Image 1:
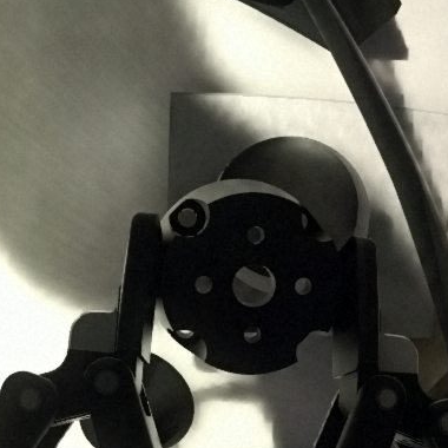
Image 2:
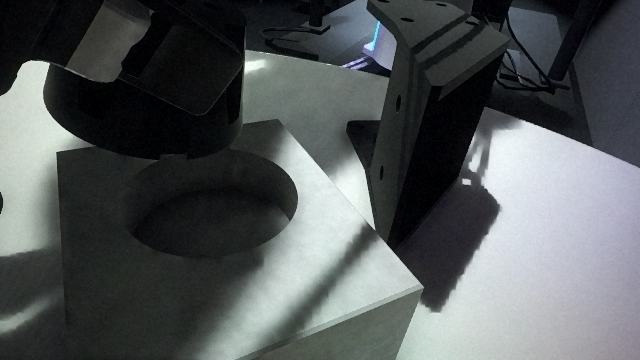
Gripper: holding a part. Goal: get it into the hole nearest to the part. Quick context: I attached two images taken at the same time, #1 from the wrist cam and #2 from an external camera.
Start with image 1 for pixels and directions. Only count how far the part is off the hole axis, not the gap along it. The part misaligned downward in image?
Yes

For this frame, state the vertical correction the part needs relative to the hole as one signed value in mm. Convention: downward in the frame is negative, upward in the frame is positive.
+13 mm

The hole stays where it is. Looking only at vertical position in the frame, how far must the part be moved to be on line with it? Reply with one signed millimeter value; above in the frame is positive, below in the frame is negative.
+13 mm

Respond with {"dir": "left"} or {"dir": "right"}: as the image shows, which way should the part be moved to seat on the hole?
{"dir": "right"}

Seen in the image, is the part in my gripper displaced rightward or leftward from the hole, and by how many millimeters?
Leftward, 19 mm

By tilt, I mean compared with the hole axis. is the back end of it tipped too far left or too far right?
right

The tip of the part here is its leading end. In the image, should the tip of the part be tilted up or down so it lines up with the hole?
up

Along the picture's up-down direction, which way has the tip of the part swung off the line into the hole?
Downward

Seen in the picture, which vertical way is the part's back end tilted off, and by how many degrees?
Up, 12°
